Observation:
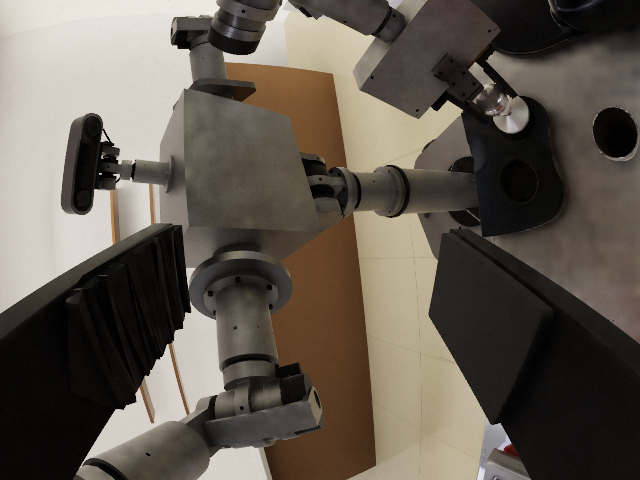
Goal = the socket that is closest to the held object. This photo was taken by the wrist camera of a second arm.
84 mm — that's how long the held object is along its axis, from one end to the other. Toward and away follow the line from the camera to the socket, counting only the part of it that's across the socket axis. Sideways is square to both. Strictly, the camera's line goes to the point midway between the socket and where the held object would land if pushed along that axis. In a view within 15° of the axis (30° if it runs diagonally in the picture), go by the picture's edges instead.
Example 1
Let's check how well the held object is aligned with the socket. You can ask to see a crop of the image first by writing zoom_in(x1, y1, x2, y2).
zoom_in(470, 70, 570, 170)
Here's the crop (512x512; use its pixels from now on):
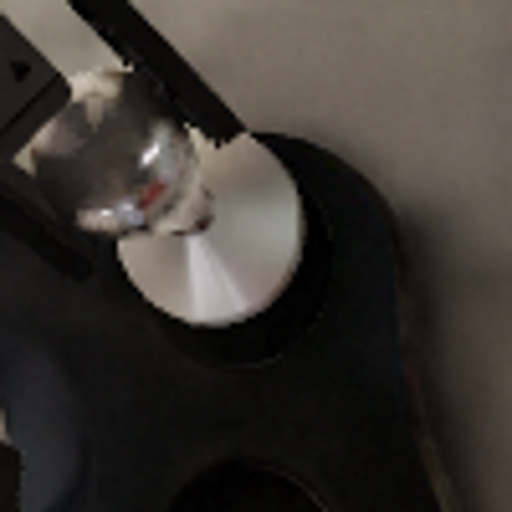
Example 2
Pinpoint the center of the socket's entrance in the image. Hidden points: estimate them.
[230, 256]
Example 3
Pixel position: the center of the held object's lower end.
[211, 226]
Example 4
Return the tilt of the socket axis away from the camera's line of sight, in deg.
28°
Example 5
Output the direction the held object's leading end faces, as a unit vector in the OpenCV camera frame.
[0.82, -0.08, 0.56]
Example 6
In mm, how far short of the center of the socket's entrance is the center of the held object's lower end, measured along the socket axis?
Hard to tell from this far: roughly 0 to 40 mm. A closer look would help.
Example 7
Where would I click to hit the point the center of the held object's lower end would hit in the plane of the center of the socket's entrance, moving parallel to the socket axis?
[227, 234]
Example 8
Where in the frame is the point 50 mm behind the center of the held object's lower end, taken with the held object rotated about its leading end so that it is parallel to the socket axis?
[125, 188]
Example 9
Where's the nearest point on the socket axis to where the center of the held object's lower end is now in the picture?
[214, 249]
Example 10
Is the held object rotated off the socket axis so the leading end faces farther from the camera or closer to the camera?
Farther
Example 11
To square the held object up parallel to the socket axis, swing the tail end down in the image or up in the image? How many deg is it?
Down, 5°
